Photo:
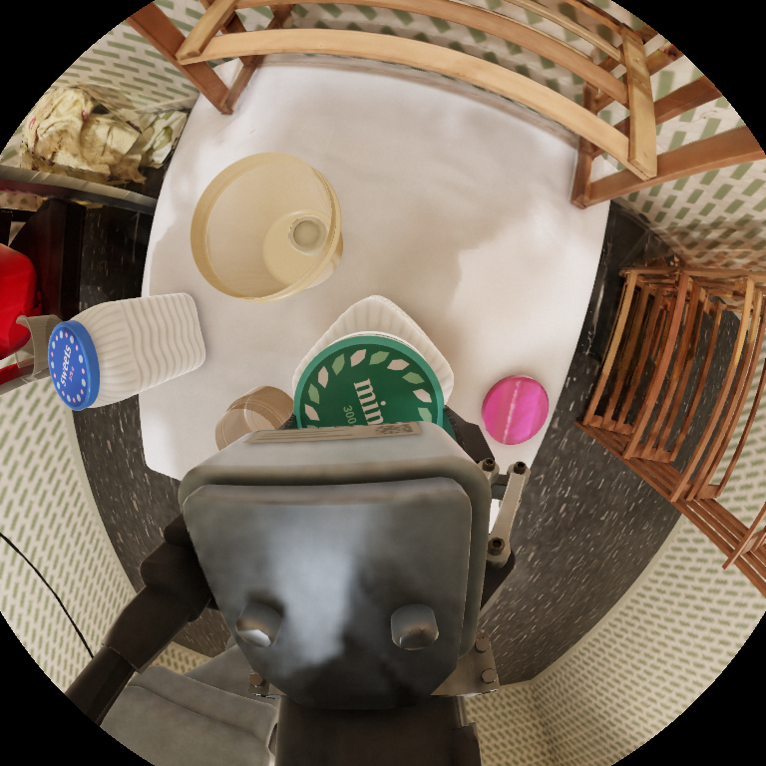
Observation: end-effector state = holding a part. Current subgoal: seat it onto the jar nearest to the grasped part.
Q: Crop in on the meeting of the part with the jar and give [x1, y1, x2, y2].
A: [220, 260, 460, 500]
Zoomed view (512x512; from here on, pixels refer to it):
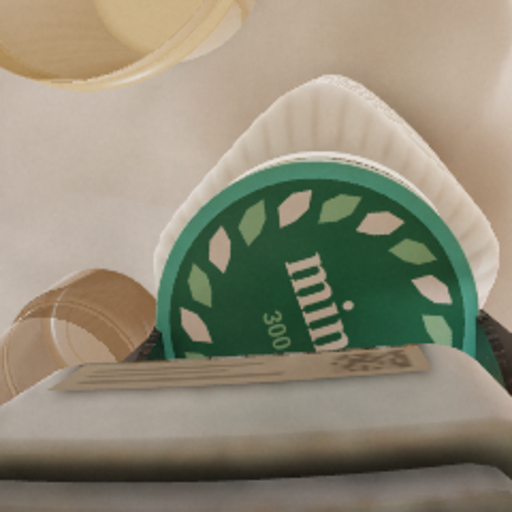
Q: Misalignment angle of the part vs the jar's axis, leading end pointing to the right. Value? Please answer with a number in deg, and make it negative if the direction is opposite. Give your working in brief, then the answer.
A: Leading end at [317, 316]
10 mm back along its center line: [316, 326]
If it were straight, that would be at [316, 329]
The difference has a component of 0.4 px to the left
At about 3.76 px/mm, that's 0.4 / 3.76 = 0.1 mm
Its tail end leans asin(0.1 / 10) = 1° that way, so its leading end points to the right
Answer: 1
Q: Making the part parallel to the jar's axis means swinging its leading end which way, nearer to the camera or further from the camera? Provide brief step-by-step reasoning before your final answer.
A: Leading end at [317, 316]
10 mm back along its center line: [316, 326]
If it were straight, that would be at [316, 329]
The difference has a component of 3.3 px nearer to the camera
At about 3.48 px/mm, that's 3.3 / 3.48 = 0.9 mm
Its tail end leans asin(0.9 / 10) = 5° that way, so its leading end points further from the camera
Answer: nearer
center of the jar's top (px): [319, 305]
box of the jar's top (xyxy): [173, 158, 466, 433]
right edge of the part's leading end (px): [471, 334]
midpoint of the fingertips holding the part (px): [318, 314]
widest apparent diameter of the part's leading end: 308 px
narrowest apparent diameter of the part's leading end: 296 px
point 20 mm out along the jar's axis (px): [316, 331]
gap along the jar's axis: 5.7 mm
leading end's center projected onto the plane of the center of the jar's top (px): [318, 309]
